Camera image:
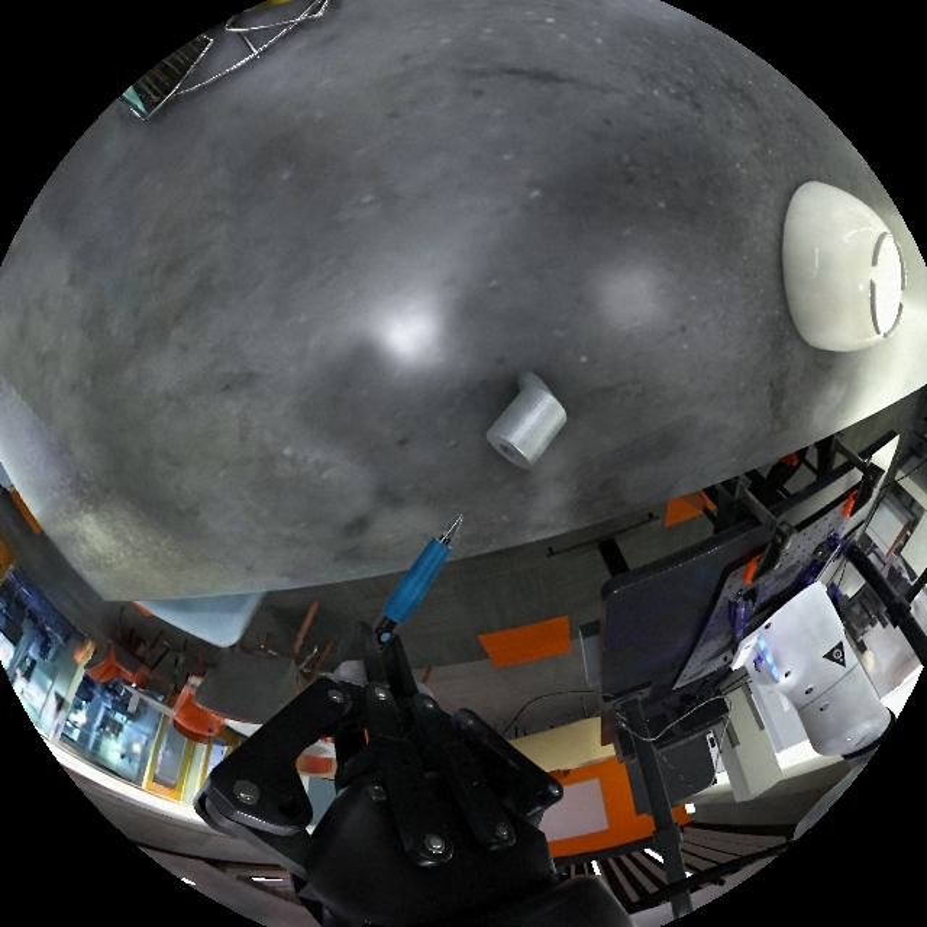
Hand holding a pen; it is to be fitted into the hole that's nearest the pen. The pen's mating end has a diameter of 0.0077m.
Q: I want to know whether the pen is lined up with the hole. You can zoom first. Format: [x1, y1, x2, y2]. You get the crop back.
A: [370, 380, 560, 570]
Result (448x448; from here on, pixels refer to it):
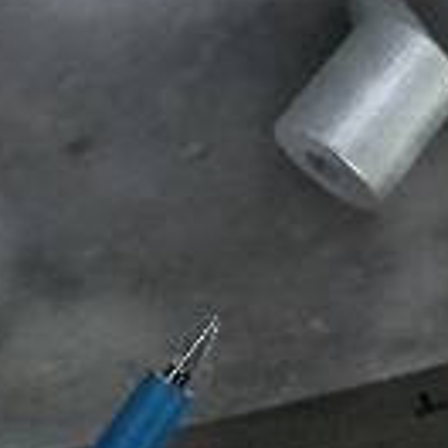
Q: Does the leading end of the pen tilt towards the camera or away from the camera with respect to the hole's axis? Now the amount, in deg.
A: 1 degree towards
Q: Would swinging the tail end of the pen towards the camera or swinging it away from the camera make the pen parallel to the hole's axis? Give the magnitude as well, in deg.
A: 1 degree towards
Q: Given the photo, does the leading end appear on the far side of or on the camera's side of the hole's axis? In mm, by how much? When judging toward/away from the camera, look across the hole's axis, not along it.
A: Hard to tell from this view: somewhere between 6.0 mm to the camera's side and 5.0 mm to the far side. I'd look again from closer, or from another side.
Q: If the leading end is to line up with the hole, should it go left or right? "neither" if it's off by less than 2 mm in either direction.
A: neither
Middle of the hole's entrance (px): (324, 168)
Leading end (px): (215, 316)
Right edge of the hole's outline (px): (344, 183)
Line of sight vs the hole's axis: 75 degrees
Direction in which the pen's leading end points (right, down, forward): [0.55, -0.83, 0.15]
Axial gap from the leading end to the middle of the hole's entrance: 35.1 mm
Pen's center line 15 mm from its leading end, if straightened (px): (163, 379)
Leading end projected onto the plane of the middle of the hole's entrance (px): (332, 171)
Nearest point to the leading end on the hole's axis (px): (208, 311)
